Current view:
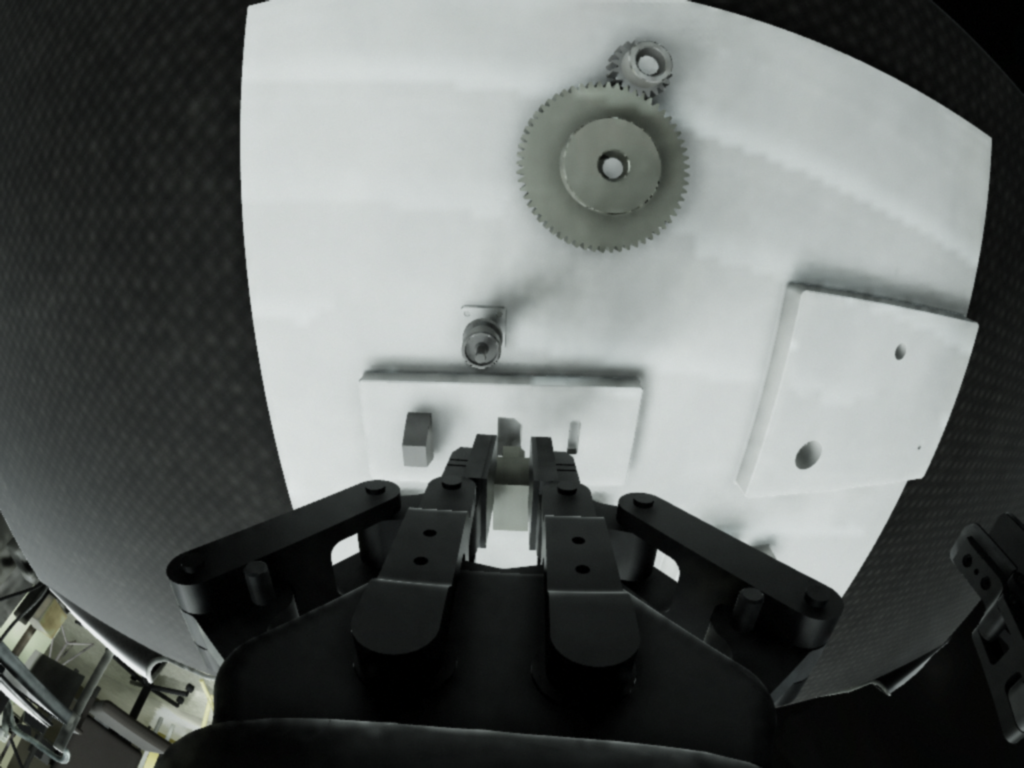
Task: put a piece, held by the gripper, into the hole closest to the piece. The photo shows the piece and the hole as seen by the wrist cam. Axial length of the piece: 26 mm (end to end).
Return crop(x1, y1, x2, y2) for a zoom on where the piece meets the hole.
crop(450, 380, 610, 540)
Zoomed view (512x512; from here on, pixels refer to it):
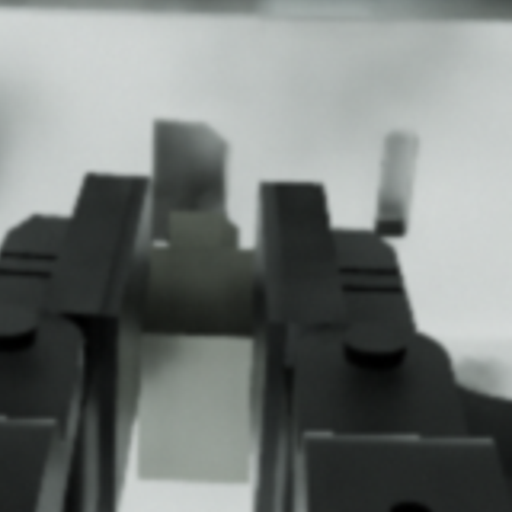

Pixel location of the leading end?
(203, 269)

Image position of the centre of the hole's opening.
(191, 183)

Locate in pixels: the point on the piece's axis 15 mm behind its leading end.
(199, 347)

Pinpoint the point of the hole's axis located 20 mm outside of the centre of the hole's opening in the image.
(193, 270)

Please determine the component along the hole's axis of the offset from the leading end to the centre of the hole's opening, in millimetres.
18.2

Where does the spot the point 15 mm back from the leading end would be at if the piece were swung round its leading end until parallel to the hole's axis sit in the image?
(206, 344)

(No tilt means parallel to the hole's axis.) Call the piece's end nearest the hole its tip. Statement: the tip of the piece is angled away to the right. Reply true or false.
true

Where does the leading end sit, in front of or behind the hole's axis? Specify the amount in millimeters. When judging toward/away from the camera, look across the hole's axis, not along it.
1.1 mm behind

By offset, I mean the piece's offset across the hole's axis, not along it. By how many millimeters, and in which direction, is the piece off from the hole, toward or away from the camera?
1.1 mm away from the camera

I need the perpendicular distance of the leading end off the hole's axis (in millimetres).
1.7
